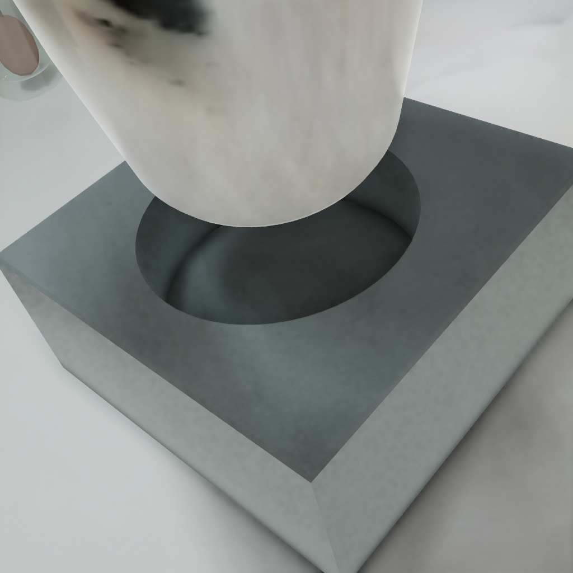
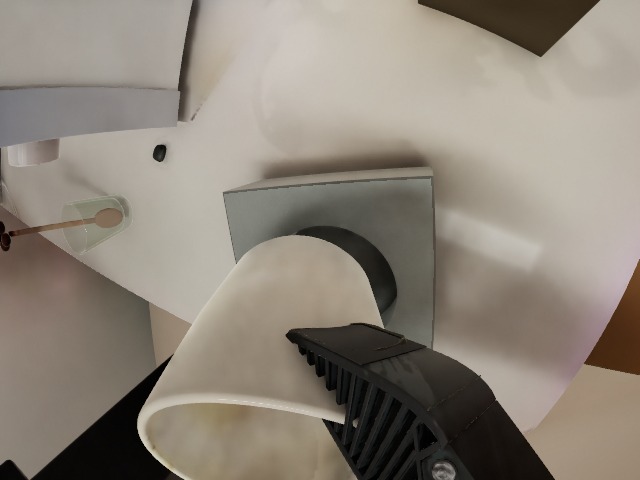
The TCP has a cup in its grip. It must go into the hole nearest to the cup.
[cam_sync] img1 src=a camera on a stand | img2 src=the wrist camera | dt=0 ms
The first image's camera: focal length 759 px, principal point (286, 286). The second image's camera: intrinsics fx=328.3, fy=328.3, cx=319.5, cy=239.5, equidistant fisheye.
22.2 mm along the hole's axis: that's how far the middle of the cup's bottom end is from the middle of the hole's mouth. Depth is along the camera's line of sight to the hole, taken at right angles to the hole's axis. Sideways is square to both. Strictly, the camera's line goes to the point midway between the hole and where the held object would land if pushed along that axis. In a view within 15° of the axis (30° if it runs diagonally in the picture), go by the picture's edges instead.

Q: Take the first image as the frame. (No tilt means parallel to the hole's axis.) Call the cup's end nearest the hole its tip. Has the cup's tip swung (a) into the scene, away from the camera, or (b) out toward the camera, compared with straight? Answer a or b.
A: a
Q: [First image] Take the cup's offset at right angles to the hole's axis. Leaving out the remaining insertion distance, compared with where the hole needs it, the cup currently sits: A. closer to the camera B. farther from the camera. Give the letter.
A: B
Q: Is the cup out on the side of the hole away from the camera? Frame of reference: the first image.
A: Yes
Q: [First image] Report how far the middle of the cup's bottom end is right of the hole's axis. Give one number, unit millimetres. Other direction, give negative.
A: +3
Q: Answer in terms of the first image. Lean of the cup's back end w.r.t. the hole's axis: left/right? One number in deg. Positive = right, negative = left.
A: +1
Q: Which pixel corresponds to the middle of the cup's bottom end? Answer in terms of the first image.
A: (261, 116)
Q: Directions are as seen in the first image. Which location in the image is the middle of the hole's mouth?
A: (274, 214)
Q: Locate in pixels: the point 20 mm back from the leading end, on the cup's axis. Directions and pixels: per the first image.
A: (248, 59)
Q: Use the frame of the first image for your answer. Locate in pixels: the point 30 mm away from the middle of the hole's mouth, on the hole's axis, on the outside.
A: (249, 116)
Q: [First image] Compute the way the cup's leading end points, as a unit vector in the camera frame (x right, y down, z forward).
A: [0.11, 0.45, 0.89]
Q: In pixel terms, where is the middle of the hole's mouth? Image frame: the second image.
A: (329, 291)
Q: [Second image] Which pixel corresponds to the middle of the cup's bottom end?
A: (300, 294)
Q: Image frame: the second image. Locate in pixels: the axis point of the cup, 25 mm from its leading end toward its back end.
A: (294, 328)
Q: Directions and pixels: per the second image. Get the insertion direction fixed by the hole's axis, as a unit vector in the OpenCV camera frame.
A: [0.31, -0.30, 0.90]
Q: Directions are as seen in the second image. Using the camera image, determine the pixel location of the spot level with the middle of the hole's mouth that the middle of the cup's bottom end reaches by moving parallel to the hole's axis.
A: (315, 275)
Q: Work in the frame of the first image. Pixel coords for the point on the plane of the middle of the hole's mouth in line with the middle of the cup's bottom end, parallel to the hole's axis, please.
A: (278, 186)
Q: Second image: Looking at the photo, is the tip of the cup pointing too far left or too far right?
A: It's pointing too far left.
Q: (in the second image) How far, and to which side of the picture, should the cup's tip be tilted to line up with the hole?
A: 17° to the right
